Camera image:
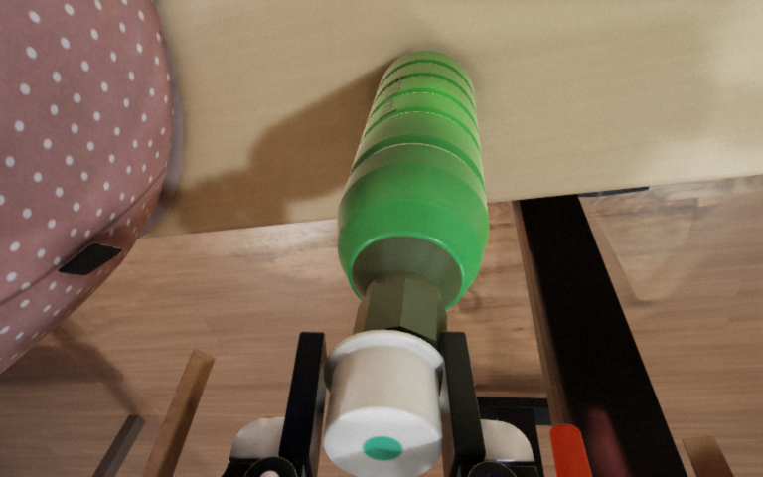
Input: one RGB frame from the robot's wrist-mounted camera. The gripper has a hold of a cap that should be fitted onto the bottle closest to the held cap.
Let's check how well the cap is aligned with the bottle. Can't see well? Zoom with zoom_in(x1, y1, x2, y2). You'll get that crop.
zoom_in(320, 287, 510, 477)
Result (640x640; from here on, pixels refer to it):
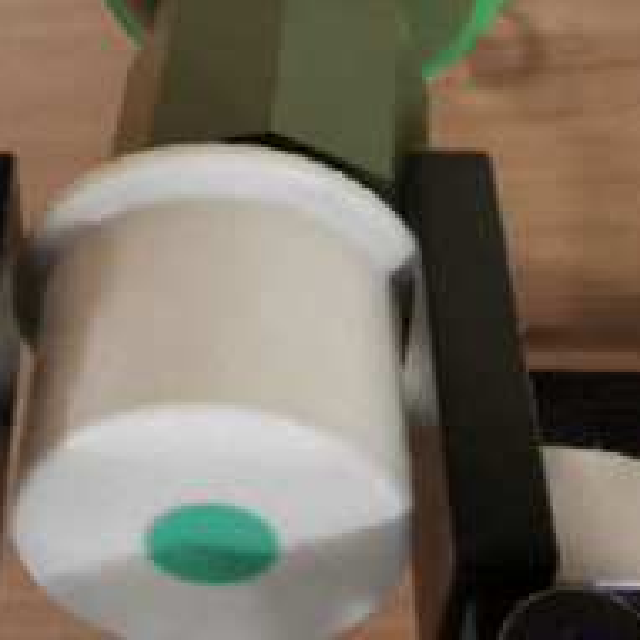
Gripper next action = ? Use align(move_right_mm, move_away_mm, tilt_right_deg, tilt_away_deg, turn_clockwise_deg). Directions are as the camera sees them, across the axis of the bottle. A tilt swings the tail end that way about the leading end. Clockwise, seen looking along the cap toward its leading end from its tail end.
align(2.9, -0.6, -4, 6, 0)
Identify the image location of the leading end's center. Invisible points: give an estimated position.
(222, 292)
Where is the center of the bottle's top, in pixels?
(262, 239)
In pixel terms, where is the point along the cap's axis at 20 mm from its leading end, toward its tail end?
(211, 502)
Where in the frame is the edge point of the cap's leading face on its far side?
(207, 426)
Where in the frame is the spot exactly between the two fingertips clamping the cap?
(212, 210)
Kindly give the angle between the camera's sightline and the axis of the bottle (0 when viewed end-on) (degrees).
53 degrees
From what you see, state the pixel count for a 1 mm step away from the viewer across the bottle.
7.0
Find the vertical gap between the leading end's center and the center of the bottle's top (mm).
5.6 mm
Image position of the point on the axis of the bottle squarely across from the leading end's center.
(255, 293)
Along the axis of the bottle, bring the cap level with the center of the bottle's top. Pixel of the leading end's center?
(229, 239)
